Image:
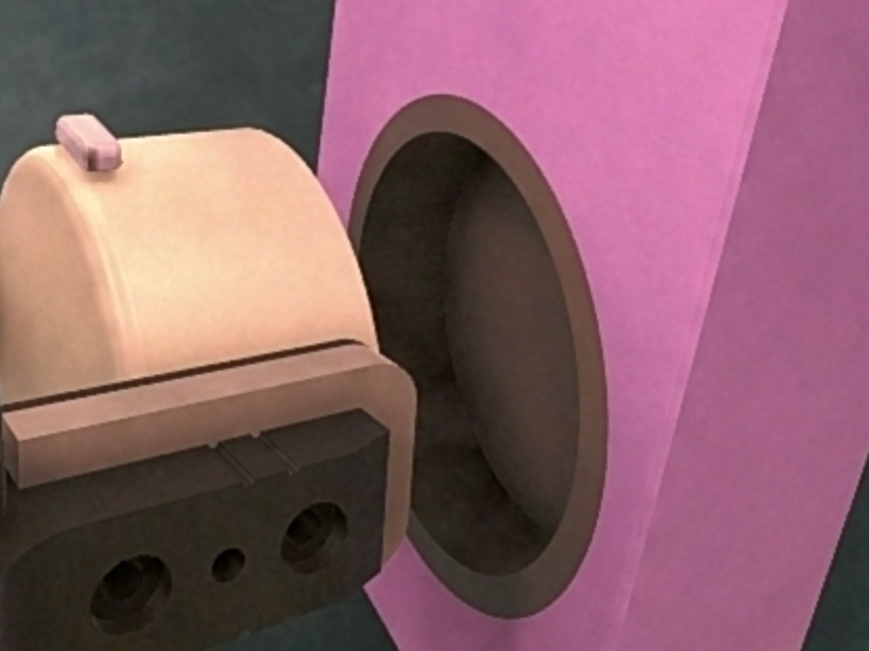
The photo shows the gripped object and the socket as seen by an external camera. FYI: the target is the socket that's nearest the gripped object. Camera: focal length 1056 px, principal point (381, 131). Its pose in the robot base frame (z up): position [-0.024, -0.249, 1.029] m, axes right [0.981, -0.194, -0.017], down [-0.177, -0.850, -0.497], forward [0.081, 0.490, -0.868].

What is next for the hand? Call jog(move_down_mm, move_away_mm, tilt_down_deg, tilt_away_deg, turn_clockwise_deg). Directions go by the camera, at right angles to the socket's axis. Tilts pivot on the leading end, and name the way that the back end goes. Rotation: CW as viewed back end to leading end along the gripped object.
jog(3.5, 2.1, -4, 6, 0)

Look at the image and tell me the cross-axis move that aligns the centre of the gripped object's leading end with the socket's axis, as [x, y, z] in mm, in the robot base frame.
[-0.9, -2.7, -2.9]

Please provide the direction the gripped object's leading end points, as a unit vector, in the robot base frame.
[0.88, 0.17, -0.44]

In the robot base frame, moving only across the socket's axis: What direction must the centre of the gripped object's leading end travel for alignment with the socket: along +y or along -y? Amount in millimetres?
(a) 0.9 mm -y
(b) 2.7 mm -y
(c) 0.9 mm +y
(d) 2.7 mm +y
b

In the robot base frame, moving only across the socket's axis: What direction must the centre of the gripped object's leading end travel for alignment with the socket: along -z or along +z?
-z

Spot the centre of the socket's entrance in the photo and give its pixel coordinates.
(447, 347)

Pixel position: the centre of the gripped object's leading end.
(266, 347)

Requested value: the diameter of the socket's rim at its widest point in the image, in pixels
450 px

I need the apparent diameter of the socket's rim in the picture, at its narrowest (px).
212 px

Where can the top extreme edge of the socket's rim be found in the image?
(414, 137)

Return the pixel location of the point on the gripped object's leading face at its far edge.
(188, 362)

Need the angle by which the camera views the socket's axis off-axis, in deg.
62°

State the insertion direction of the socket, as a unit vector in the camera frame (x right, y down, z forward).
[0.90, -0.05, 0.44]

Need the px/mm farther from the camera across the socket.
3.5

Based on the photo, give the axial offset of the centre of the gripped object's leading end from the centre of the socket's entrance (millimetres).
26.2 mm

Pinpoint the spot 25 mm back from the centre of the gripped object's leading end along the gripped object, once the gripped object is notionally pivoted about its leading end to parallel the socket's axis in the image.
(57, 377)

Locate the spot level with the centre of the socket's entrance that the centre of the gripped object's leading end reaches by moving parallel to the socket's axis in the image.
(450, 320)
